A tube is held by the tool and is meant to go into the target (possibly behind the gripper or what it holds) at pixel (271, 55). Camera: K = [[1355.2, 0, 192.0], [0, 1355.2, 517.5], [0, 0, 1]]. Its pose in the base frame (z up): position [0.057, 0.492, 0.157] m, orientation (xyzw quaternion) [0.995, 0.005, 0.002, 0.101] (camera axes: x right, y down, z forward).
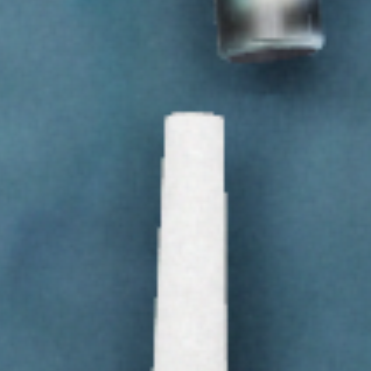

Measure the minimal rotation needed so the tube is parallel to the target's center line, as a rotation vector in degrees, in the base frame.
[4, 0, 6]
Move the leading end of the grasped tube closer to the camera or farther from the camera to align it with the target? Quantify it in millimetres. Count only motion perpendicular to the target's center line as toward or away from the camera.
Can't tell exactly from this view: probably between 4.0 mm closer and 8.0 mm farther. I'd look again from closer, or from another side.
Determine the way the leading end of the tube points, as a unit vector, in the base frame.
[0.01, 1.00, -0.06]
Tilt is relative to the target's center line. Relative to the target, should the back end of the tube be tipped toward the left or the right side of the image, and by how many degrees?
Toward the right side, 6 degrees
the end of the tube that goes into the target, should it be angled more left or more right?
left
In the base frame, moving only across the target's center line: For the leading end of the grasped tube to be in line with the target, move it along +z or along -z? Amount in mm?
Unclear from this view: somewhere between 6.0 mm -z and 5.0 mm +z. A closer look or another angle would help.
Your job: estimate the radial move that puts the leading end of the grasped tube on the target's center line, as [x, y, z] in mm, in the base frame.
[8.5, 0.8, -2.5]
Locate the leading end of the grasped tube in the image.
[194, 118]
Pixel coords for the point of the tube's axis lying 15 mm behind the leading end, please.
[191, 265]
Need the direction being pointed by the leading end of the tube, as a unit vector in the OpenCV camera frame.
[0.02, -0.99, -0.14]
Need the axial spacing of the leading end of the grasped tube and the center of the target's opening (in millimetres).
5.8
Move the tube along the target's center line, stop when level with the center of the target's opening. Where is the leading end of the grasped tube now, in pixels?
[190, 59]
